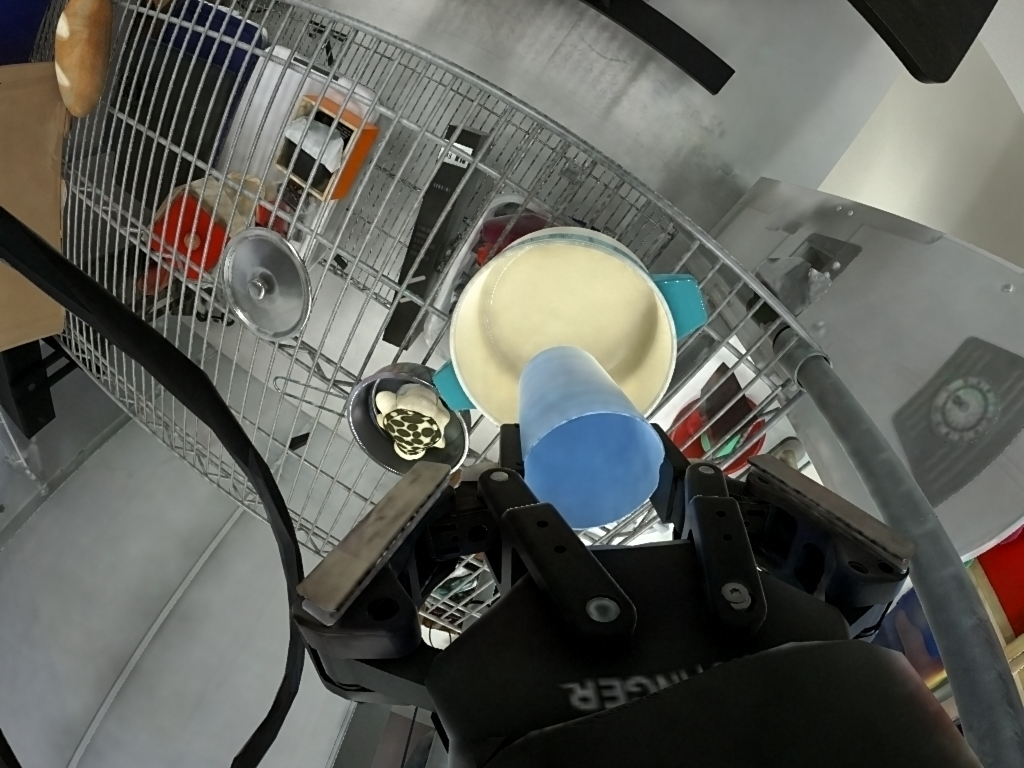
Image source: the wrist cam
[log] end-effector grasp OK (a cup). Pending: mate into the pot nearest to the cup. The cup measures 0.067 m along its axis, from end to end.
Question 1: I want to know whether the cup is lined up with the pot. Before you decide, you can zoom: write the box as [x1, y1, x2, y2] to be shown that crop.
[380, 110, 800, 530]
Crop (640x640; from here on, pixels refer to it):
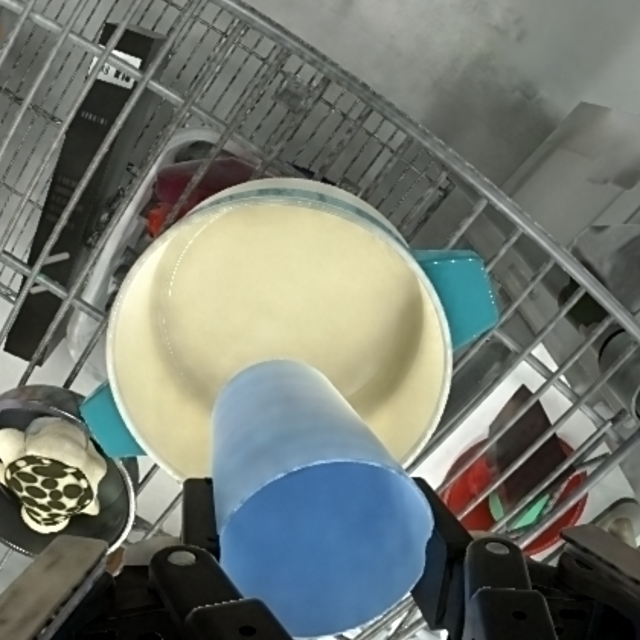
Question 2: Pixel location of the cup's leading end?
[275, 417]
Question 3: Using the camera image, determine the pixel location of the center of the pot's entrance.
[276, 373]
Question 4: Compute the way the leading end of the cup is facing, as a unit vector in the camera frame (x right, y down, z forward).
[-0.07, -0.45, 0.89]
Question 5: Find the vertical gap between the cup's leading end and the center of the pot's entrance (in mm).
40.6
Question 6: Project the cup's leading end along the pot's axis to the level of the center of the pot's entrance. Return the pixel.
[283, 357]
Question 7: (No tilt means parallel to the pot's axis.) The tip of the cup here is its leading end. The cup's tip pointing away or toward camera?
away
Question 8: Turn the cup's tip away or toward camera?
toward
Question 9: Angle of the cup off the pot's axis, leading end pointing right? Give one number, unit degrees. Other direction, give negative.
-13
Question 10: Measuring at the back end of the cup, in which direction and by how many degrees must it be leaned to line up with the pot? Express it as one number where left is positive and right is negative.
+13°
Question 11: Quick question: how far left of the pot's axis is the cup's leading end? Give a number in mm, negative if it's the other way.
-1.8
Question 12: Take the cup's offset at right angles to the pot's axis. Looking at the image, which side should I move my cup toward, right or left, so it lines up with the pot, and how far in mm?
Left, 1.8 mm
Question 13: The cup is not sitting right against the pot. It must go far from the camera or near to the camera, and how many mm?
Far from the camera, by 6.5 mm.
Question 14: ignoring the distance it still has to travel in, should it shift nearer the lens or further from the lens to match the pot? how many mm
further from the lens, 6.5 mm
